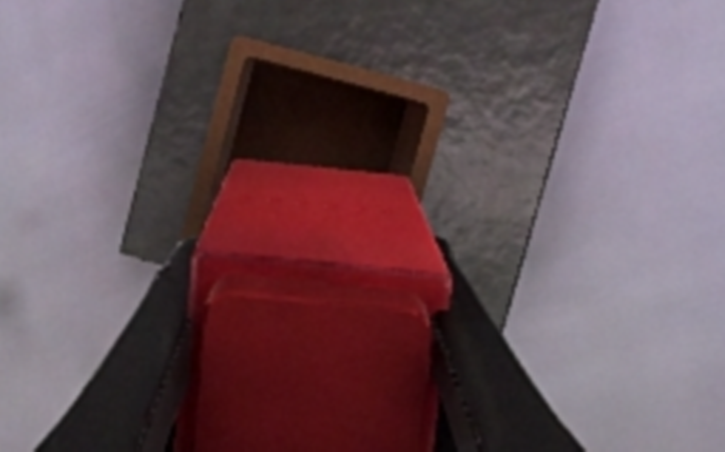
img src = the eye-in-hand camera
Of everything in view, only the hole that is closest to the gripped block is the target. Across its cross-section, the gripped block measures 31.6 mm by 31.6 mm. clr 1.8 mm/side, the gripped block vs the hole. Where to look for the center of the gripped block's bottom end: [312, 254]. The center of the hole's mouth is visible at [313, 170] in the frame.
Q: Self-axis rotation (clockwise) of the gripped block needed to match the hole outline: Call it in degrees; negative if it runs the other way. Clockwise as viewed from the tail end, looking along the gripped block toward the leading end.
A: 9

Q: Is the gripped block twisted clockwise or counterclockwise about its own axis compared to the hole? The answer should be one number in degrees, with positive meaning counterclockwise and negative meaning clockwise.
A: 9

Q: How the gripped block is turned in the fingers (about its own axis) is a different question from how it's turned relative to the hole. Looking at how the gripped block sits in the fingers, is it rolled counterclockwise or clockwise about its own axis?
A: Clockwise

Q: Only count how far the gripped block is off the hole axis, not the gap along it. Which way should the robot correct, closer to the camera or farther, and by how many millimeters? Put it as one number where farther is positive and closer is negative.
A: -13.2 mm
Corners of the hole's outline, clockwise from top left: [245, 54], [430, 104], [380, 284], [198, 235]
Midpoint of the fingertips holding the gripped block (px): [311, 264]
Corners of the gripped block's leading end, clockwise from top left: [231, 158], [410, 176], [391, 350], [214, 332]
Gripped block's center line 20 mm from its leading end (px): [311, 315]
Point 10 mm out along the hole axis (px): [312, 189]
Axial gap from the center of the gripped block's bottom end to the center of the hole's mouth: 6.0 mm
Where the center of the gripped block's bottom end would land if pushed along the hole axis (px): [313, 240]
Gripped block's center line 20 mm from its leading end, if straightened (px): [308, 315]
